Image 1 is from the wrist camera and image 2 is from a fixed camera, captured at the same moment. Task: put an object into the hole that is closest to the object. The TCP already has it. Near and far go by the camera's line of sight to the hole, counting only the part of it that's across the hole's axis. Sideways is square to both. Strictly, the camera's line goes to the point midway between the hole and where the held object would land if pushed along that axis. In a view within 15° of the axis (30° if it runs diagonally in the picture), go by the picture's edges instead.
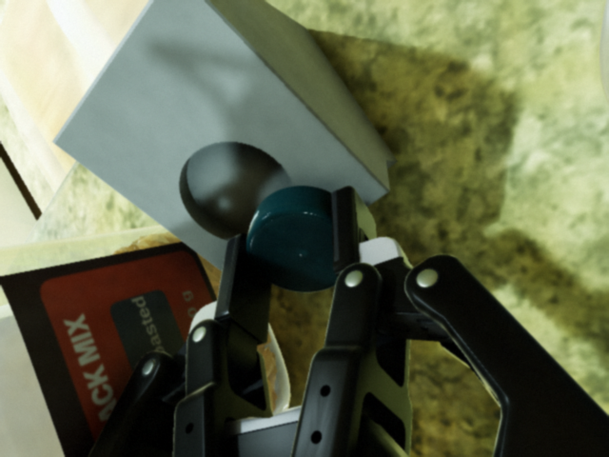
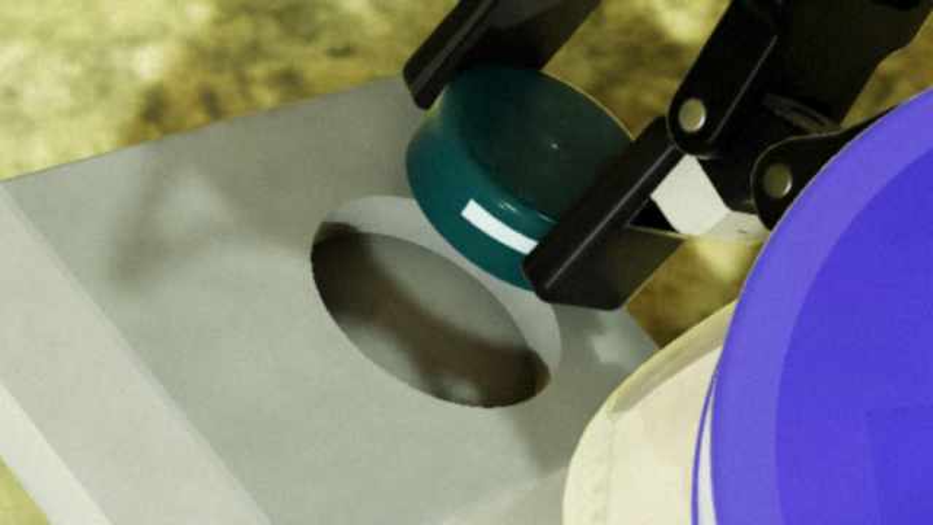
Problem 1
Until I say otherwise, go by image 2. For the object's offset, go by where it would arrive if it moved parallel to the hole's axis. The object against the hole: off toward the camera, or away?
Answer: away
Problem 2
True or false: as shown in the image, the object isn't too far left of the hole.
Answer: True
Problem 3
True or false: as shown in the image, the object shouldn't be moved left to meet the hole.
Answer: False
